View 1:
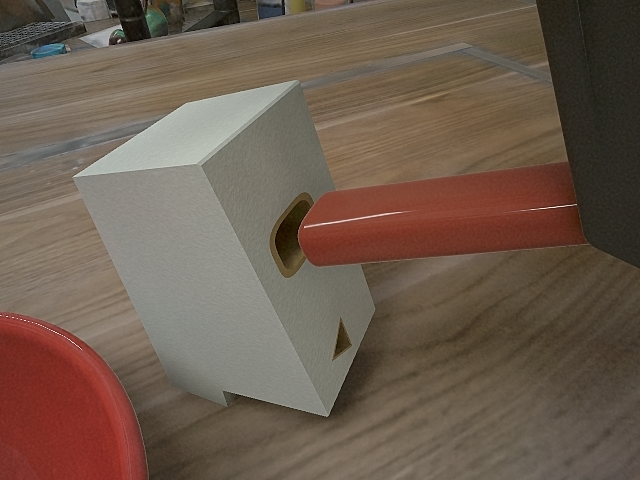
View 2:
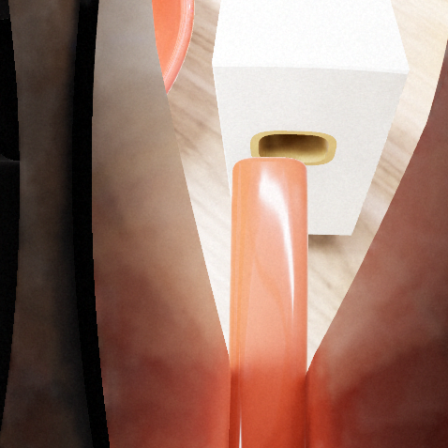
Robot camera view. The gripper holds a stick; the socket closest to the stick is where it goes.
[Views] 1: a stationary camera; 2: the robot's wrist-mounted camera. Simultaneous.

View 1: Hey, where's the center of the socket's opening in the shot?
(297, 233)
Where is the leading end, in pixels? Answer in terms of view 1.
(312, 229)
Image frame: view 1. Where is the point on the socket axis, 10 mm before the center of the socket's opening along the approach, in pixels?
(328, 234)
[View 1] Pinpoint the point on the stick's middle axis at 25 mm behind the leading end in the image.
(407, 220)
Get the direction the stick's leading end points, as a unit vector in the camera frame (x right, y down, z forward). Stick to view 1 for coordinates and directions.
[-0.84, 0.07, 0.54]
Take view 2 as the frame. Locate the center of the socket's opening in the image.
(293, 149)
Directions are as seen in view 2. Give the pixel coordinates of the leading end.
(269, 165)
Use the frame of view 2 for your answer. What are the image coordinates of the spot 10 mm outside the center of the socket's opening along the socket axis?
(293, 176)
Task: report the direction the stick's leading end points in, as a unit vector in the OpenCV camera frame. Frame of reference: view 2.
[0.03, -0.87, 0.49]
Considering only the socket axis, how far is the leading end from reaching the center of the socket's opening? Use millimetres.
10.9 mm
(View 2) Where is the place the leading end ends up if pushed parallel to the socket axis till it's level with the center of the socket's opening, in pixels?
(270, 134)
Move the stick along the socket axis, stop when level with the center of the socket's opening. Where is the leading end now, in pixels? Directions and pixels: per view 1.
(277, 229)
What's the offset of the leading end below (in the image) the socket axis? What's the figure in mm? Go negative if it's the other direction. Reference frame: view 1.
-1.1
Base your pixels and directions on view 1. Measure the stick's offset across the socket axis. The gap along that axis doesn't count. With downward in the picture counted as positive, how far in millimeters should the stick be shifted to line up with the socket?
+1.1 mm
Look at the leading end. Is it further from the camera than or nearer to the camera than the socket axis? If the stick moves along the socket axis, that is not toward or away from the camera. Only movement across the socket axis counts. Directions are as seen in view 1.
nearer
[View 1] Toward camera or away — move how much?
9.4 mm away from the camera.
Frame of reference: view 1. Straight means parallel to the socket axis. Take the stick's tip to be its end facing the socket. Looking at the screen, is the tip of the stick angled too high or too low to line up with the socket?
Too low
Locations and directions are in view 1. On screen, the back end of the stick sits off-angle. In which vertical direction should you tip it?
Down
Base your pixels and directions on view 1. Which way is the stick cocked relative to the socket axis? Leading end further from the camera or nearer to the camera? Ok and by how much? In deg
2° further
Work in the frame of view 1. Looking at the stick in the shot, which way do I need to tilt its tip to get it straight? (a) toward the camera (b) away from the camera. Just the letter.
a
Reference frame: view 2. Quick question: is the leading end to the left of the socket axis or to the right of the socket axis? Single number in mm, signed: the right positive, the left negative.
-6.7
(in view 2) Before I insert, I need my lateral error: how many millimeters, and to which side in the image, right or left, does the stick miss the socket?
6.7 mm, left
